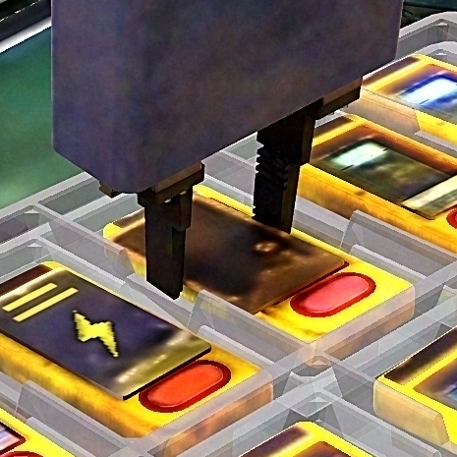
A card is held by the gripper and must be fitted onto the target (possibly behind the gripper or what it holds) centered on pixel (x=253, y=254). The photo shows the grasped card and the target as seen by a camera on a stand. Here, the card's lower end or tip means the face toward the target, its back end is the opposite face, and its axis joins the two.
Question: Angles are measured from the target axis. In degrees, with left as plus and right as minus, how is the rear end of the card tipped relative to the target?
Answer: +2°

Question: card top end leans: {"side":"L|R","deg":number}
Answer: {"side":"L","deg":2}

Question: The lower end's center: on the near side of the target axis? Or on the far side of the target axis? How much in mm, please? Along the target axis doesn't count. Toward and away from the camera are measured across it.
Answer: near side, 7.8 mm

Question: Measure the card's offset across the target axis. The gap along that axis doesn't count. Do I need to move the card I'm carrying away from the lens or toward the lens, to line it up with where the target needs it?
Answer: I need to move it away from the lens.

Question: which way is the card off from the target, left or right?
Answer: left

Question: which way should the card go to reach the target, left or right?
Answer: right

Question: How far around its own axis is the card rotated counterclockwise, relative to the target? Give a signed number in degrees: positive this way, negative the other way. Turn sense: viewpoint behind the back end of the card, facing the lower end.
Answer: 0
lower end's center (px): [221, 253]
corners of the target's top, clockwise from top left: [98, 226], [196, 180], [420, 284], [320, 341]
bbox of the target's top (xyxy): [98, 180, 420, 341]
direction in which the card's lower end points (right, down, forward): [0.07, 0.85, 0.53]
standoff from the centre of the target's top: 5.3 mm
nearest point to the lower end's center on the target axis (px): [253, 243]
